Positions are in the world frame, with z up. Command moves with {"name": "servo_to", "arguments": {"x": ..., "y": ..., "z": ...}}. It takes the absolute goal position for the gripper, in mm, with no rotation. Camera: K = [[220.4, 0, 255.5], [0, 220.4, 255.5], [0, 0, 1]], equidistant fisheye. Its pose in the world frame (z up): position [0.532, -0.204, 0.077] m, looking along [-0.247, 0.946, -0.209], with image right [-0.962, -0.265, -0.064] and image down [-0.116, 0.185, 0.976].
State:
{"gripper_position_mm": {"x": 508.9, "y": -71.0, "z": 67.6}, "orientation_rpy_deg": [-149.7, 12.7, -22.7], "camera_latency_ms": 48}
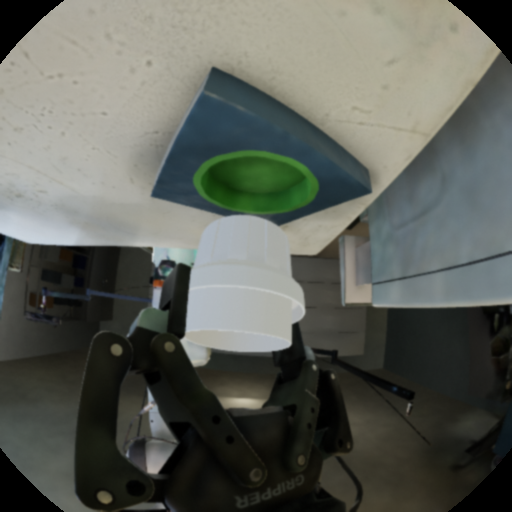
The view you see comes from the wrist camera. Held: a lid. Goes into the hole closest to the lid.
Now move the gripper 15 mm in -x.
{"name": "servo_to", "arguments": {"x": 493.9, "y": -71.0, "z": 67.6}}
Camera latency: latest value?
48 ms
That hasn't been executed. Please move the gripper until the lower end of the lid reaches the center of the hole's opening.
{"name": "servo_to", "arguments": {"x": 512.0, "y": -102.9, "z": 44.2}}
